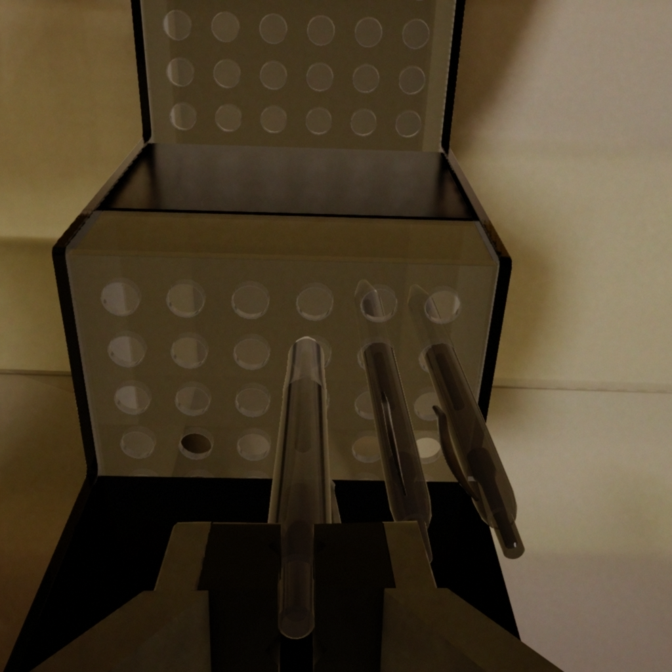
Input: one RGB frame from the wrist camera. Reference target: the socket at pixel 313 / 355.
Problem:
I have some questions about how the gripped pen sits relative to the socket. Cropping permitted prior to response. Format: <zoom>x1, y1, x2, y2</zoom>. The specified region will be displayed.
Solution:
<zoom>240, 270, 400, 430</zoom>
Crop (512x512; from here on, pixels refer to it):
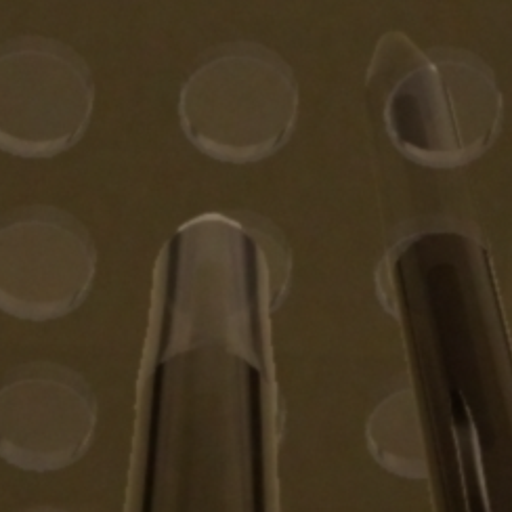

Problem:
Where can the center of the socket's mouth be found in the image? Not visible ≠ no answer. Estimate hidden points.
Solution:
[234, 275]

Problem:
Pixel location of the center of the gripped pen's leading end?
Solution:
[212, 229]

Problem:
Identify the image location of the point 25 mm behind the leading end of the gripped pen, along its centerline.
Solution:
[210, 301]

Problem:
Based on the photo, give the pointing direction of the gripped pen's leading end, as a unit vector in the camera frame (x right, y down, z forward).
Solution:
[-0.03, -0.25, 0.97]

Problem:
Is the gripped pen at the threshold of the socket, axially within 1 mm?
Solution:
no

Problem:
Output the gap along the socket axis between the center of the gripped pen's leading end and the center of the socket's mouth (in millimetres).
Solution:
6.2 mm

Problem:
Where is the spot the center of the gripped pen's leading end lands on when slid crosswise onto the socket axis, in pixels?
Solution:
[233, 307]

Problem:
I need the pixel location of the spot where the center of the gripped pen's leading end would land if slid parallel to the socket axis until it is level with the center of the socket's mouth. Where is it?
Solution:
[214, 198]

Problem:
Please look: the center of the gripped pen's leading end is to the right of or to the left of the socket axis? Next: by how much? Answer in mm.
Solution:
left, 2.4 mm

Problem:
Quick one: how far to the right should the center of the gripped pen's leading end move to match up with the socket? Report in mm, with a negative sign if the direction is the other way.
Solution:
2.4

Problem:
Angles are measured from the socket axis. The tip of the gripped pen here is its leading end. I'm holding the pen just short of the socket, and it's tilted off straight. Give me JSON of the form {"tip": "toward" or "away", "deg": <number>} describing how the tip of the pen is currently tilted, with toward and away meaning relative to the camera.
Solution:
{"tip": "away", "deg": 16}

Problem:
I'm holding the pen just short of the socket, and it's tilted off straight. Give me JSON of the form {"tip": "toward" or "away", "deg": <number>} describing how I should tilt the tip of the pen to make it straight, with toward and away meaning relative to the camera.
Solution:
{"tip": "toward", "deg": 16}

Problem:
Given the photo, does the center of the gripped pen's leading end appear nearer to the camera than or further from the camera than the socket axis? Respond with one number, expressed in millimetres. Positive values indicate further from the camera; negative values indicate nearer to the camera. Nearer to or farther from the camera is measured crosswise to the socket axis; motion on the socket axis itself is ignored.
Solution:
-9.1

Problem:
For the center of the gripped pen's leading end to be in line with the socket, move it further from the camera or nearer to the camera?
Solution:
further
